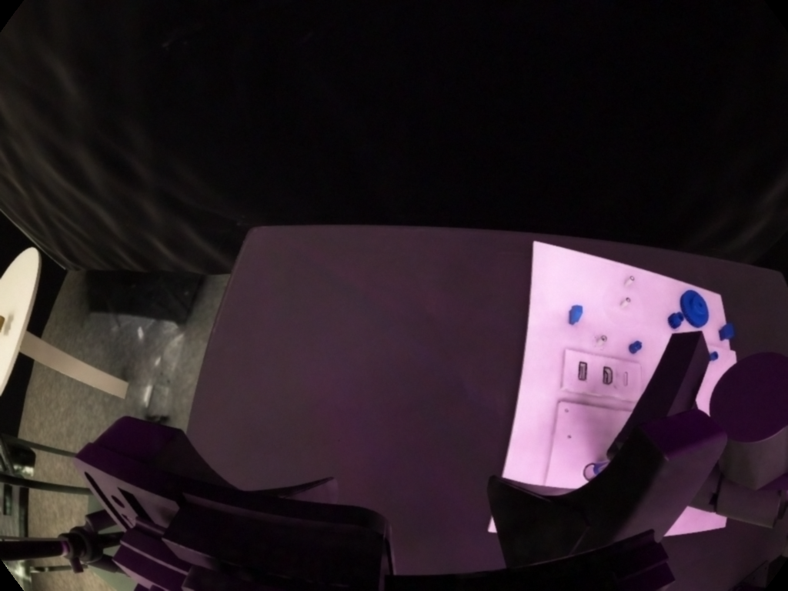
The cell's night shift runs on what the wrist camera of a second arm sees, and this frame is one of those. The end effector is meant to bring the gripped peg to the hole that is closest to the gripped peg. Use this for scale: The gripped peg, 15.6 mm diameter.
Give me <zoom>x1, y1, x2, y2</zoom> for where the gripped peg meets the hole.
<zoom>540, 410, 640, 510</zoom>
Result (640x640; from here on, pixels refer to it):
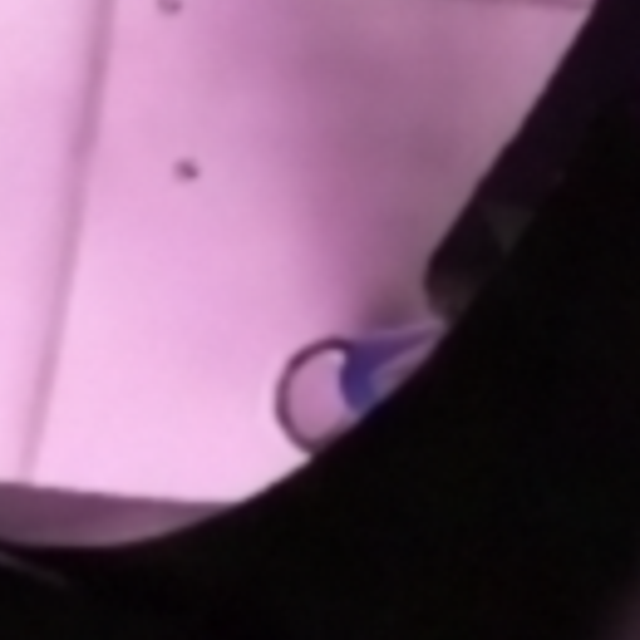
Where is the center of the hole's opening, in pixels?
[328, 396]
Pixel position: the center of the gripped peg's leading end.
[375, 375]
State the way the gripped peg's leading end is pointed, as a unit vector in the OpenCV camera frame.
[0.13, 0.52, 0.84]
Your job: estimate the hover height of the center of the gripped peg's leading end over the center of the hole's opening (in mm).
3.5
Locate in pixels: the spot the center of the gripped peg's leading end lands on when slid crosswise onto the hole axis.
[338, 396]
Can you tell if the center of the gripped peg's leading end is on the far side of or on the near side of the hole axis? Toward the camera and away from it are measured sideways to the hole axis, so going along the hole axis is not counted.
Far side
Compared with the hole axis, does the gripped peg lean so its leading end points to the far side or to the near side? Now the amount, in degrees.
Can't tell exactly from this view: somewhere between 3 deg to the near side and 26 deg to the far side. I'd look again from closer, or from another side.
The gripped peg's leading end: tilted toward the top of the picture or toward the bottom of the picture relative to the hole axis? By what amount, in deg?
Unclear from this view: probably between 7 deg up and 21 deg down. I'd look again from closer, or from another side.
